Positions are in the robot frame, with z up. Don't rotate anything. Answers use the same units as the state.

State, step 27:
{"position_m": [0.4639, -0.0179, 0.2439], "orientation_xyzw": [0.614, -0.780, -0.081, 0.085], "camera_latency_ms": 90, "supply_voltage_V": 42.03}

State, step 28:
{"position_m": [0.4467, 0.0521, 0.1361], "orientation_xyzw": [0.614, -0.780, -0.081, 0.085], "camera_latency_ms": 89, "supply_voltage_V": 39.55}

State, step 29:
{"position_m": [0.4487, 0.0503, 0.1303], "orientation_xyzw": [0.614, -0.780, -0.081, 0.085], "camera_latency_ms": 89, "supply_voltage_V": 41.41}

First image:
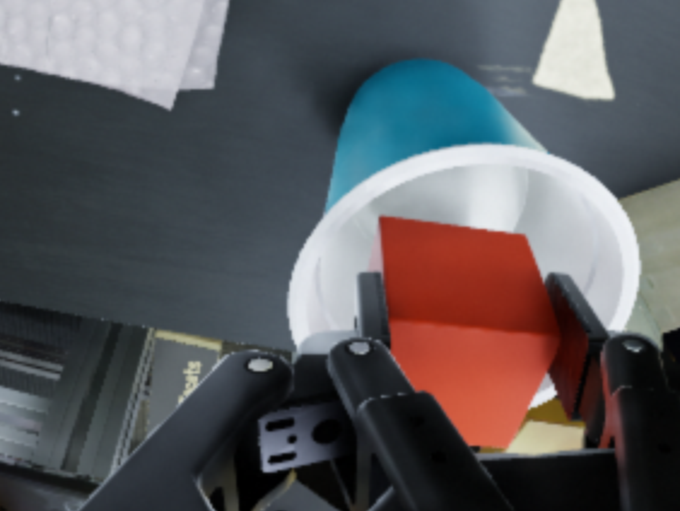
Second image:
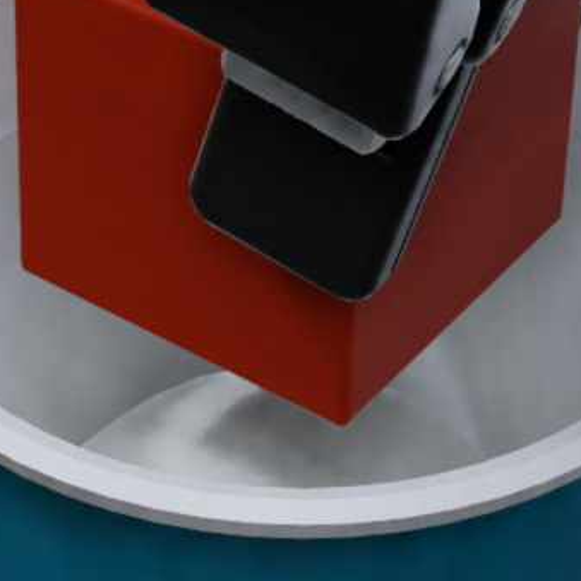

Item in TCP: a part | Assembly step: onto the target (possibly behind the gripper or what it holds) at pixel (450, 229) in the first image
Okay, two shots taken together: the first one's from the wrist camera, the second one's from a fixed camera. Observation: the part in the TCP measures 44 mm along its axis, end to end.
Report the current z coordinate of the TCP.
0.1303
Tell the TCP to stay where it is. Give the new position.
[0.4487, 0.0503, 0.1303]
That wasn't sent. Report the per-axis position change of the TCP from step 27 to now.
[-0.0152, 0.0682, -0.1136]
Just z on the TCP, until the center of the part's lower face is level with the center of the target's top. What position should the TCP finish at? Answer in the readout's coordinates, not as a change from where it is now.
[0.4487, 0.0503, 0.1062]
